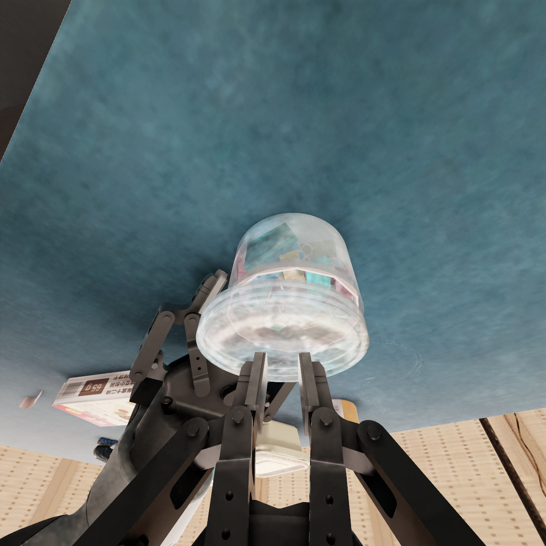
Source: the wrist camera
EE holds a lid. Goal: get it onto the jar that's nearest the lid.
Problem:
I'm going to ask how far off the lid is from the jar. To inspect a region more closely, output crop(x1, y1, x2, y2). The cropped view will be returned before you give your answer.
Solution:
crop(110, 160, 420, 470)
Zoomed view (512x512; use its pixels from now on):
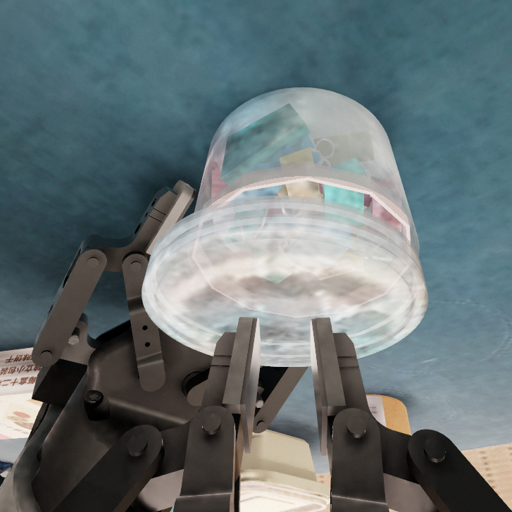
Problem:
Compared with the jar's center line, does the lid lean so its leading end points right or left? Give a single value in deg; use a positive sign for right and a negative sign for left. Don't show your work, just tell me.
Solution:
0
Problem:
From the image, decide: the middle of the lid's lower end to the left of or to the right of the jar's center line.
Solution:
left
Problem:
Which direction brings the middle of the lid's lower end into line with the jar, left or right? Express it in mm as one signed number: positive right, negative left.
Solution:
+7.8
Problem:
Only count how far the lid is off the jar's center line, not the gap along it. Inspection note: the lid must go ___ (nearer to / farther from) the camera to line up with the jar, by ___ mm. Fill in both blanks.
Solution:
Farther from, 7.3 mm
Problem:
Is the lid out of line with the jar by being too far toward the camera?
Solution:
Yes
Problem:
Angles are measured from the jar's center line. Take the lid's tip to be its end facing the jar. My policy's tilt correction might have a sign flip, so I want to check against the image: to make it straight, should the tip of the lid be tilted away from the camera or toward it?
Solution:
The tip should be tilted away from the camera.
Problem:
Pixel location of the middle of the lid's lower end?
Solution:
(283, 284)
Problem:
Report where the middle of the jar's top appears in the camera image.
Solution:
(302, 259)
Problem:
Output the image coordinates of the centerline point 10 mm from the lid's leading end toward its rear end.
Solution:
(283, 308)
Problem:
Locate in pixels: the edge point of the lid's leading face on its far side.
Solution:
(285, 340)
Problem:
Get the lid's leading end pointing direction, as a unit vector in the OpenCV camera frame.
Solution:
[0.03, -0.72, 0.69]
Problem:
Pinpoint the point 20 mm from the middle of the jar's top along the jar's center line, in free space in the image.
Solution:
(303, 300)
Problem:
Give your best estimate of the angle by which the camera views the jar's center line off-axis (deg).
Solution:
52 degrees
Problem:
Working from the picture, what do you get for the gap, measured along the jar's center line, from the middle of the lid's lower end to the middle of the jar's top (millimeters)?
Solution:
17.9 mm
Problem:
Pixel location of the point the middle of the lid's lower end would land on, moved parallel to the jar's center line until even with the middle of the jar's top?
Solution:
(283, 248)
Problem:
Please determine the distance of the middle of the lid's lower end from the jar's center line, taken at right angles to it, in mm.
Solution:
10.7 mm
